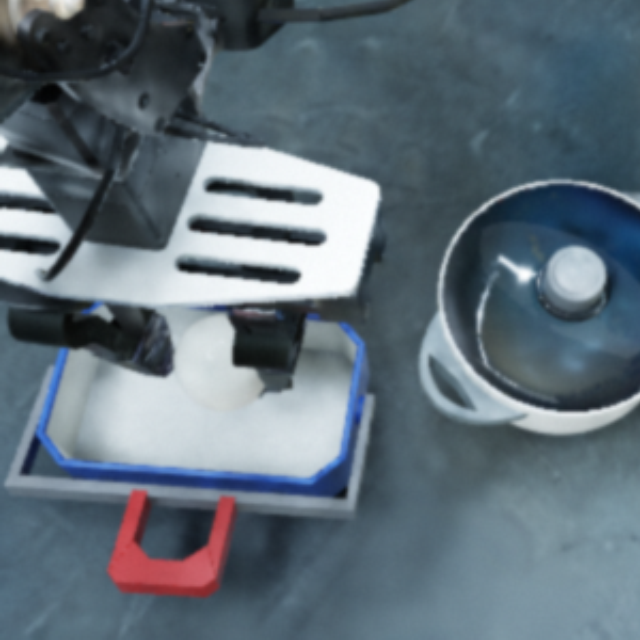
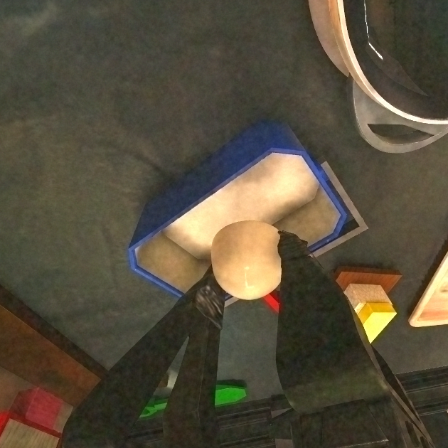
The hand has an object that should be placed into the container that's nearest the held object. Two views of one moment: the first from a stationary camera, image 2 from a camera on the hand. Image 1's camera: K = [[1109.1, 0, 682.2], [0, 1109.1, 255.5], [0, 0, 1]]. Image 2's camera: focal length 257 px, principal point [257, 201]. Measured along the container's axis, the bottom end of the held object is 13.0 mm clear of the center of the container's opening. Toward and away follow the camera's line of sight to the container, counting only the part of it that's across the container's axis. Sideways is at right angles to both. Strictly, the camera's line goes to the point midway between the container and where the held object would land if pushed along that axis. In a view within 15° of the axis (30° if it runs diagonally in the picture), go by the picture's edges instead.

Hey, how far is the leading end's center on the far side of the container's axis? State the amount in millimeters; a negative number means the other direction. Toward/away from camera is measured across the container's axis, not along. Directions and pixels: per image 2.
-9.8

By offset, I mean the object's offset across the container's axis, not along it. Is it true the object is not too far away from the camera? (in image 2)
Yes

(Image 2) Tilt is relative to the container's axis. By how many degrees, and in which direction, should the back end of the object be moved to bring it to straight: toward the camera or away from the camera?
4°, toward the camera

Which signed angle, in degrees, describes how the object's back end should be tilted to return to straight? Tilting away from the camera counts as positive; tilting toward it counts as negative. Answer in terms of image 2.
-4°

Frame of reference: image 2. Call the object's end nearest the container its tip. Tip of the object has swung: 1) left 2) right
2

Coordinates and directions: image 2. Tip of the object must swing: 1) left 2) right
1

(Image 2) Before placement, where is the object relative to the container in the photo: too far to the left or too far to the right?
It's too far to the right.

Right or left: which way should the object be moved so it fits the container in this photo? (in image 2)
left
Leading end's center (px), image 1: [229, 367]
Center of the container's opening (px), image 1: [207, 386]
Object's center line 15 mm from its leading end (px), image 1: [219, 355]
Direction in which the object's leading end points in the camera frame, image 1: [-0.08, 0.41, 0.91]
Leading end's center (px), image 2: [248, 245]
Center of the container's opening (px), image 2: [238, 242]
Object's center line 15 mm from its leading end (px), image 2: [249, 268]
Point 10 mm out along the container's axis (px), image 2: [239, 255]
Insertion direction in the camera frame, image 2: [-0.13, -0.58, 0.81]
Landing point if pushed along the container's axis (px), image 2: [246, 228]
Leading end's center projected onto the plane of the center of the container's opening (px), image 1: [234, 377]

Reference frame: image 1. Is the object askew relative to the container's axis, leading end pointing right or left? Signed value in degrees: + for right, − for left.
6

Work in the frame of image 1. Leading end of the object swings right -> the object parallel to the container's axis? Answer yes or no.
No
